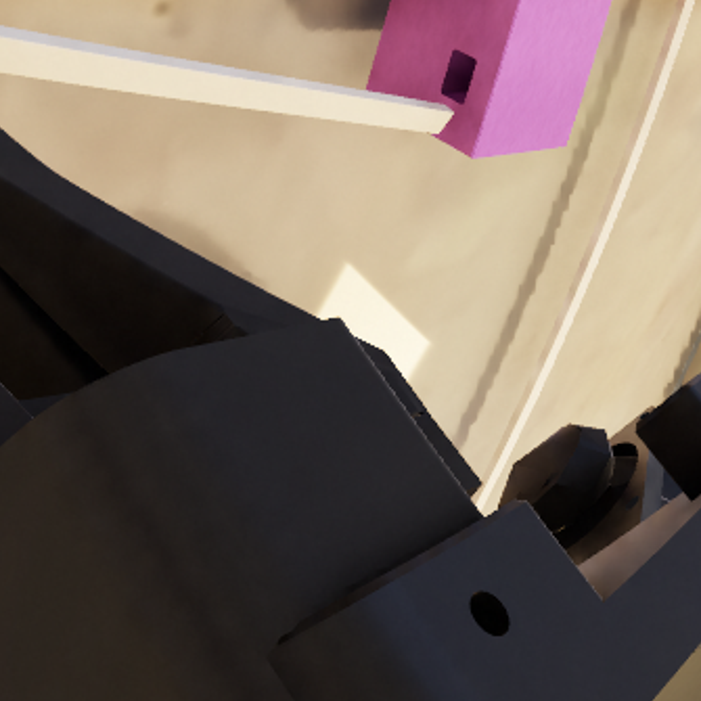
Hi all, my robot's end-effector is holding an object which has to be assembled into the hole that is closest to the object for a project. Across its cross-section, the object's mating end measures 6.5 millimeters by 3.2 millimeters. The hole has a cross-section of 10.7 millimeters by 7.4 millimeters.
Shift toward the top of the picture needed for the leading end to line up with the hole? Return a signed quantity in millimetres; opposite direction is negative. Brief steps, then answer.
Leading end at (441, 119), hole at (458, 76)
Gap along the axis ≈ 7.2 mm
Pushed straight in, it lands at (463, 117)
Its miss has a component of 40.9 px toward the bottom of the picture
Scale that way ≈ 4.58 px/mm
Offset = 40.9 / 4.58 = 8.9 mm
So: +8.9
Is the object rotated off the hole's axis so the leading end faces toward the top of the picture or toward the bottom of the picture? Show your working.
Leading end at (441, 119)
50 mm back along its center line: (297, 105)
If it were straight, that would be at (256, 129)
The difference has a component of 24.1 px toward the top of the picture
At about 5.47 px/mm, that's 24.1 / 5.47 = 4.4 mm
Its rear end leans asin(4.4 / 50) = 5° that way, so its leading end points toward the bottom of the picture
So: down
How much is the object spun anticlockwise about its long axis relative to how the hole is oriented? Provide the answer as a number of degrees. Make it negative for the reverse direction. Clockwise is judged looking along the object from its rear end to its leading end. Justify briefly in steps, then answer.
Across its leading end, its midline runs from (433, 130) to (449, 108)
Matched to the hole, that would run from (436, 132) to (446, 106)
So it's rolled about 14° clockwise
So: -14
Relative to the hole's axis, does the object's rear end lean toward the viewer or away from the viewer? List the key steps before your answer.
Leading end at (441, 119)
50 mm back along its center line: (297, 105)
If it were straight, that would be at (256, 129)
The difference has a component of 35.9 px toward the viewer
At about 3.6 px/mm, that's 35.9 / 3.6 = 10.0 mm
Its rear end leans asin(10.0 / 50) = 12° that way, so its leading end points away from the viewer
So: toward
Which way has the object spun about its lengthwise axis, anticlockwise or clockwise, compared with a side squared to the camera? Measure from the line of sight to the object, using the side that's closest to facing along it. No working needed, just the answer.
clockwise
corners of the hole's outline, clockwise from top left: (453, 47), (477, 59), (463, 105), (439, 93)
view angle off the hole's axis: 41 degrees
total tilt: 13 degrees
